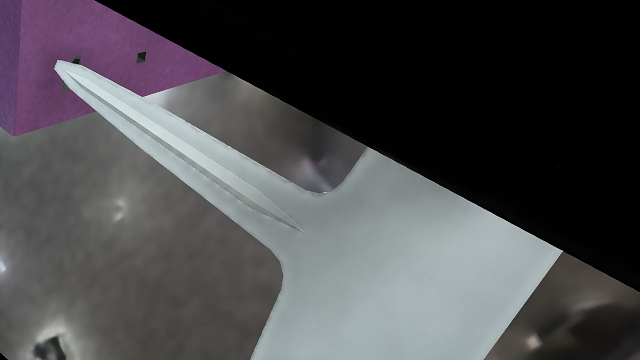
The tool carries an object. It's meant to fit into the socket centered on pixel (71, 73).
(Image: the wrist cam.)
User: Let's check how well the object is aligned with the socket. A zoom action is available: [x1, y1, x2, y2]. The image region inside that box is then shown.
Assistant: [0, 0, 250, 250]
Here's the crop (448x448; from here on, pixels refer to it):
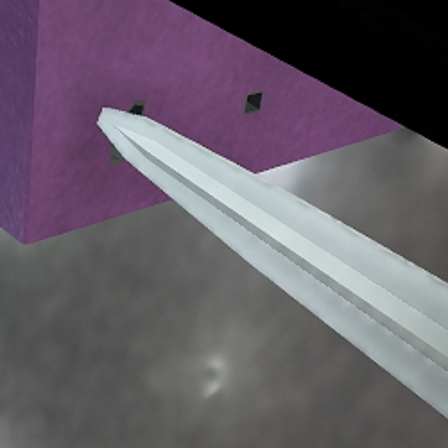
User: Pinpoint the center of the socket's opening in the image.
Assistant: [127, 132]
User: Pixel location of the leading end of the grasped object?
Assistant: [103, 115]
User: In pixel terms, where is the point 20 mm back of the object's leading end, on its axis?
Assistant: [236, 205]
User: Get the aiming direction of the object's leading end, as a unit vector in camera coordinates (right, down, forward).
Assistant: [-0.82, -0.53, 0.21]
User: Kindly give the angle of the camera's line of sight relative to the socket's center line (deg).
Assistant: 49 deg
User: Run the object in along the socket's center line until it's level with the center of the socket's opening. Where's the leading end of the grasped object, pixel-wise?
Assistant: [71, 93]
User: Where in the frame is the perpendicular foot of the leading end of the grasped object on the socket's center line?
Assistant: [157, 153]
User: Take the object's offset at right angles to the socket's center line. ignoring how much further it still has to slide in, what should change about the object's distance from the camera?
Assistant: make it farther
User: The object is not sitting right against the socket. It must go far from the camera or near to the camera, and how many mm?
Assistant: Far from the camera, by 10.9 mm.
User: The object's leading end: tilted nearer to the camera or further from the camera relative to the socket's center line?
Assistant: Nearer
